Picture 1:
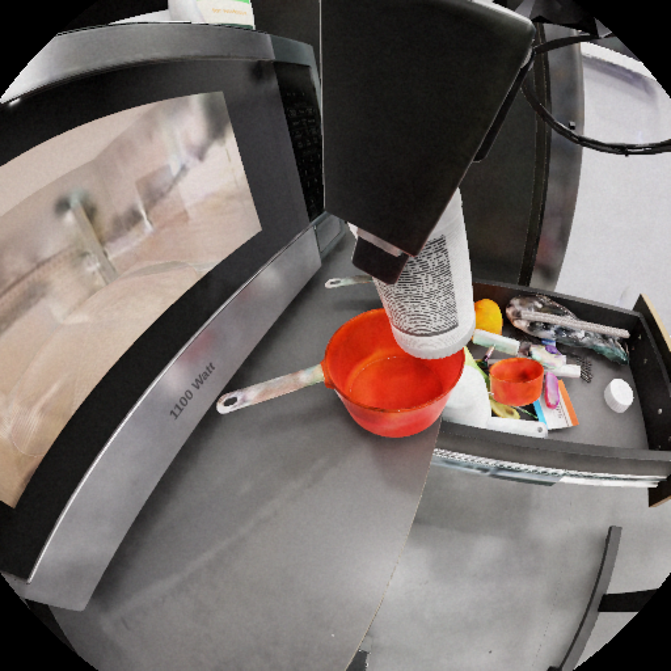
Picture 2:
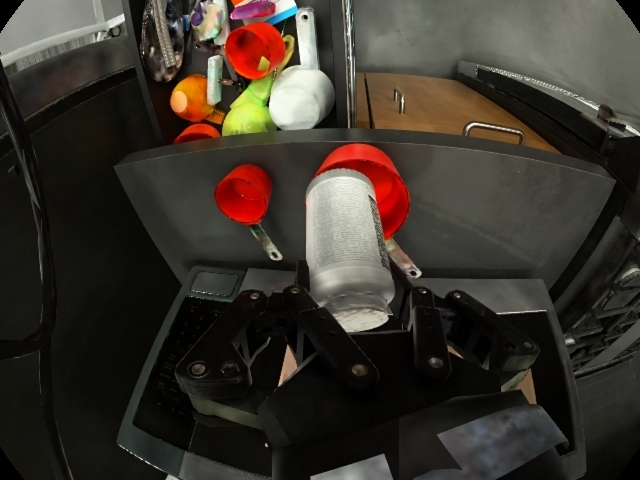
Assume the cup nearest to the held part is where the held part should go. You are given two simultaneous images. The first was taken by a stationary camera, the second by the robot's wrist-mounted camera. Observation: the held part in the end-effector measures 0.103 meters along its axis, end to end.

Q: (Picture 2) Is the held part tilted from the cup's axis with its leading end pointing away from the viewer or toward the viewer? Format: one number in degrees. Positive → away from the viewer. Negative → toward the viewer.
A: -10
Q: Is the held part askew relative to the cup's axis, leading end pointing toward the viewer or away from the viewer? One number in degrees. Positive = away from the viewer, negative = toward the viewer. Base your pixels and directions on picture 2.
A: -10
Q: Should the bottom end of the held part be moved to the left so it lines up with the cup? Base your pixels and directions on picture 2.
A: No
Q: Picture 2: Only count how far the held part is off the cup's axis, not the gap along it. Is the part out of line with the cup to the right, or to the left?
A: left
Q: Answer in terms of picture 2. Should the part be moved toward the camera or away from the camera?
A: away from the camera
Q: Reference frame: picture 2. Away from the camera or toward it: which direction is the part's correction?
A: Away from the camera.
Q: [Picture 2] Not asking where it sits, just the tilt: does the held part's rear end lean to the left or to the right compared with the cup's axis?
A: Right
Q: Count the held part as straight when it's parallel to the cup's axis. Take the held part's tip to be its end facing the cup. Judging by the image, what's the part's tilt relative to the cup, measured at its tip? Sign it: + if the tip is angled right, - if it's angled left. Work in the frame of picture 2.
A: -9°
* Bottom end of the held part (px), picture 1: (434, 327)
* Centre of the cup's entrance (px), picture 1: (393, 351)
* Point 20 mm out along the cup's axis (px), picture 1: (392, 328)
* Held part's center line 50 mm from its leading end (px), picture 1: (420, 264)
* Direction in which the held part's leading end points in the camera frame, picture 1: [0.39, 0.63, 0.67]
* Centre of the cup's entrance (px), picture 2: (357, 207)
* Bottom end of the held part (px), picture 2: (340, 192)
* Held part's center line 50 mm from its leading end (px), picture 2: (345, 245)
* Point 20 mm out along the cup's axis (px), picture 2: (356, 222)
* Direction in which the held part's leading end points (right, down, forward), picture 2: [-0.03, -0.81, 0.59]
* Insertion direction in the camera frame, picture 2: [0.13, -0.69, 0.71]
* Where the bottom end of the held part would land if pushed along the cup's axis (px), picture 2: (341, 183)
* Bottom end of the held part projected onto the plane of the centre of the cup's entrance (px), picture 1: (433, 342)
